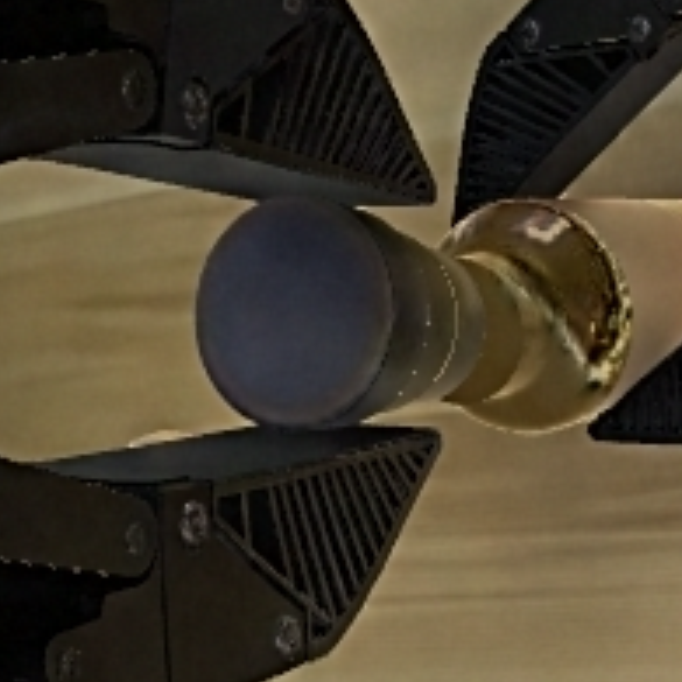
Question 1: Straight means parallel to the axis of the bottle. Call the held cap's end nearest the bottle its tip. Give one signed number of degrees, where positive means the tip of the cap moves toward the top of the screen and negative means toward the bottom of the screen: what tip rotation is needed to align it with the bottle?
6
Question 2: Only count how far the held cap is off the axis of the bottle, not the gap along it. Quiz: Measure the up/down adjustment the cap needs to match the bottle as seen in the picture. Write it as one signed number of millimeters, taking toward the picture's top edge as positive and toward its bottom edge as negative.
-3 mm
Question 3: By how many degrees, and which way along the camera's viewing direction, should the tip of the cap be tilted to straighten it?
5° toward the camera
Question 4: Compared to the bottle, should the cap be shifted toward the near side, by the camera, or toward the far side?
Toward the near side, 5 mm.
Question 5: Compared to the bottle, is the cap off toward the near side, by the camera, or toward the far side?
Toward the far side, 5 mm.
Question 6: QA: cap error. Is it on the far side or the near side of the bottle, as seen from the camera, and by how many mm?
Far side, 5 mm
